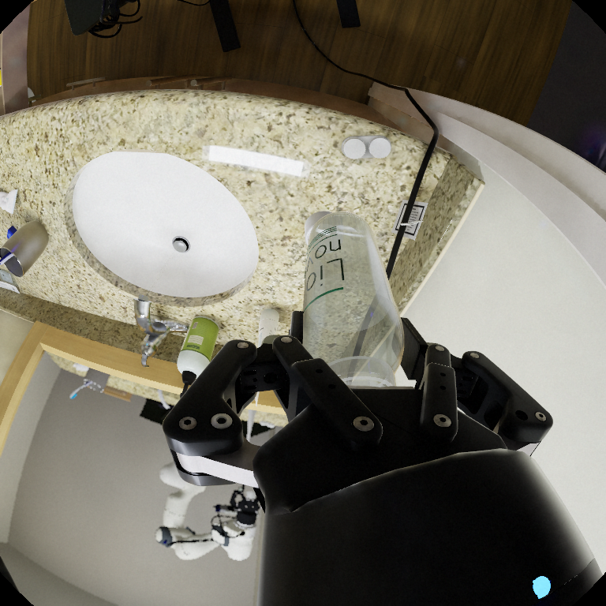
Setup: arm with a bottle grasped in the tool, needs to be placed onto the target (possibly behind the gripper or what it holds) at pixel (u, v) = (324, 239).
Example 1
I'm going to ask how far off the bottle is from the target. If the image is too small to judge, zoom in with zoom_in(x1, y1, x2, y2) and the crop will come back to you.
zoom_in(240, 170, 420, 350)
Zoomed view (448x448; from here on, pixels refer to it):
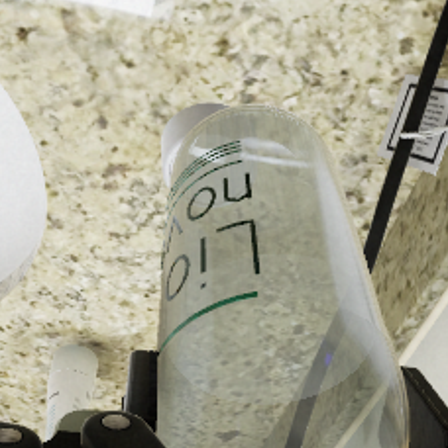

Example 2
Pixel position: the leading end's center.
(252,172)

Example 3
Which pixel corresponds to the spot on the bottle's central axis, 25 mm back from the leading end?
(257,213)

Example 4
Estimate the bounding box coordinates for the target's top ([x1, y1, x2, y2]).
[164, 133, 255, 209]

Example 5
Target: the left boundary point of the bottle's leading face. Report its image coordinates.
(174,176)

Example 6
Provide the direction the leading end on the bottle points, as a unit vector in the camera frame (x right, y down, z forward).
[0.04, -0.71, 0.71]

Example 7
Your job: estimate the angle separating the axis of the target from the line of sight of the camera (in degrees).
33.5°

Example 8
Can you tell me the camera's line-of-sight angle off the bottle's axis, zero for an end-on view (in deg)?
32.0°

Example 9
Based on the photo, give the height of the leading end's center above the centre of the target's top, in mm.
5.8 mm

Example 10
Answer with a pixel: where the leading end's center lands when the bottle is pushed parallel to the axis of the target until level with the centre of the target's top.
(251,163)

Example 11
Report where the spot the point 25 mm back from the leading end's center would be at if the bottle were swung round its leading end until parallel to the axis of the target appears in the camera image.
(256,215)

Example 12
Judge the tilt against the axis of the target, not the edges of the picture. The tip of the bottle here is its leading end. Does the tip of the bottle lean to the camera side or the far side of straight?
It leans to the far side, by 1.6°.

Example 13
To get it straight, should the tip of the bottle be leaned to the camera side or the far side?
Lean it 1.6° to the camera side.

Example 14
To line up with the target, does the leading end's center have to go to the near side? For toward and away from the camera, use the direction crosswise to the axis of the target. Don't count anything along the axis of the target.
no

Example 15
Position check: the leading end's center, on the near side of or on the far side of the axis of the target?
near side

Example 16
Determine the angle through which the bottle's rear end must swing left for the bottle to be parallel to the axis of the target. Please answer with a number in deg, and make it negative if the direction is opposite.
0.8

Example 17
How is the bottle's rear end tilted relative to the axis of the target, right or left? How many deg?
right, 0.8°

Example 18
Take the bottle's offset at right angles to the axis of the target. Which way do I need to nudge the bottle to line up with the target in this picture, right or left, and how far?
Left, 14.9 mm

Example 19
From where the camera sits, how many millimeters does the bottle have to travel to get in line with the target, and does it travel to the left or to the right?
14.9 mm, to the left
